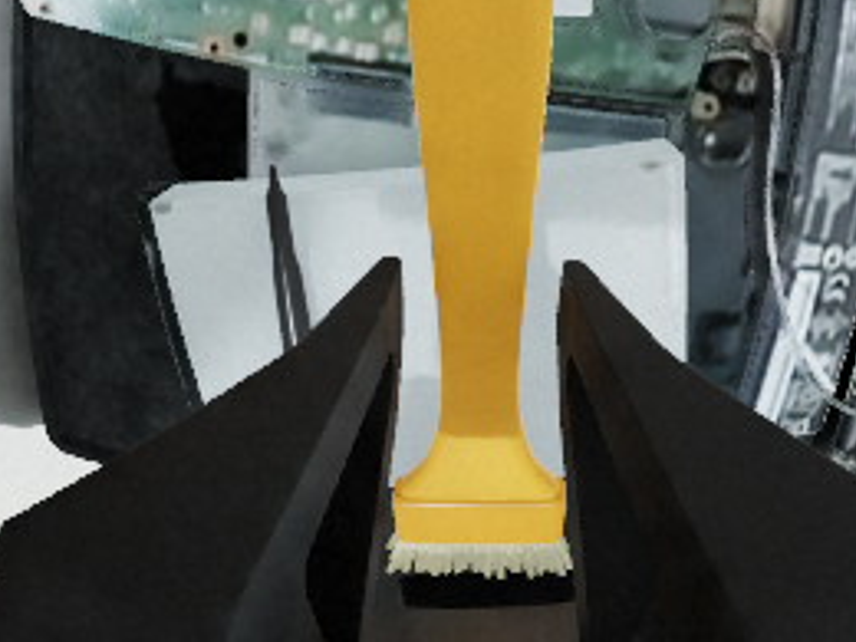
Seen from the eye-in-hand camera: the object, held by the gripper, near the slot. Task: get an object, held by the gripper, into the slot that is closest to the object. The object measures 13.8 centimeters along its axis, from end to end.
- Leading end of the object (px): (479, 564)
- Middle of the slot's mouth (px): (493, 589)
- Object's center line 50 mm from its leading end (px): (480, 395)
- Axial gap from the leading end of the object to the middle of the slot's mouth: 6.6 mm
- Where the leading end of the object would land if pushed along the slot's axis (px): (482, 584)
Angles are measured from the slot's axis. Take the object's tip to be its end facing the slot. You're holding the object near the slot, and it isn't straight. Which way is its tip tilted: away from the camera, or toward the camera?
away
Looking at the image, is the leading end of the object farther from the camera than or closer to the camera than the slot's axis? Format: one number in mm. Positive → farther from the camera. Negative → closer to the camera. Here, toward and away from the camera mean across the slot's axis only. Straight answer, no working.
1.7
